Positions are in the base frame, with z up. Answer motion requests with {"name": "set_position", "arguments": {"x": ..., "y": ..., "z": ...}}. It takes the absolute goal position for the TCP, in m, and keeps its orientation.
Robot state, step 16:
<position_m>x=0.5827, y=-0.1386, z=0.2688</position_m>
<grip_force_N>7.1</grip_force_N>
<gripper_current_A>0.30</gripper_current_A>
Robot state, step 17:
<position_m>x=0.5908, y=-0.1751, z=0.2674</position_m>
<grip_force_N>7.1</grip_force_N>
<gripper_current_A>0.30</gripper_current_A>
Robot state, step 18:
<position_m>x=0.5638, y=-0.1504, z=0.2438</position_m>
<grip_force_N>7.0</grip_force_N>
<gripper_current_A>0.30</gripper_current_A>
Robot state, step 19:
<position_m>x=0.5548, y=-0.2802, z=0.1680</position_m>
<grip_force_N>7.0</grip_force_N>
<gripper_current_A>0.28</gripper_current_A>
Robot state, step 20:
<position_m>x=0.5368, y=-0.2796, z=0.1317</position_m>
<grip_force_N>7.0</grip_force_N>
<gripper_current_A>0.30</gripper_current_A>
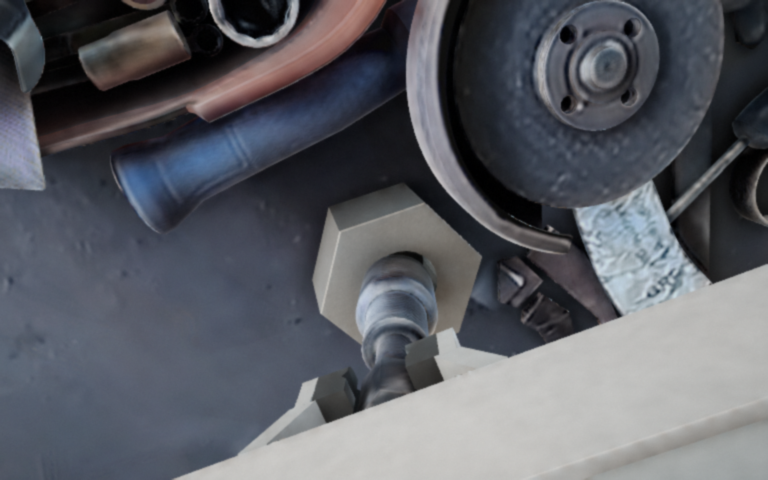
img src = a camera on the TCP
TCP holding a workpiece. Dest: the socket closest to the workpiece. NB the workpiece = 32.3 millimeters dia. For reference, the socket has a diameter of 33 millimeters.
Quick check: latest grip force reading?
7.0 N
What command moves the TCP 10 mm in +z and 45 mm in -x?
{"name": "set_position", "arguments": {"x": 0.4918, "y": -0.2796, "z": 0.1417}}
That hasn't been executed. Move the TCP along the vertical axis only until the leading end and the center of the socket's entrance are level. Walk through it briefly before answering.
Now at x=0.5368, y=-0.2796, z=0.1317
Move by x=0.0000, y=0.0000, z=-0.0038
x: 0.5368 + 0.0000 = 0.5368
y: -0.2796 + 0.0000 = -0.2796
z: 0.1317 - 0.0038 = 0.1279
Answer: {"name": "set_position", "arguments": {"x": 0.5368, "y": -0.2796, "z": 0.1279}}
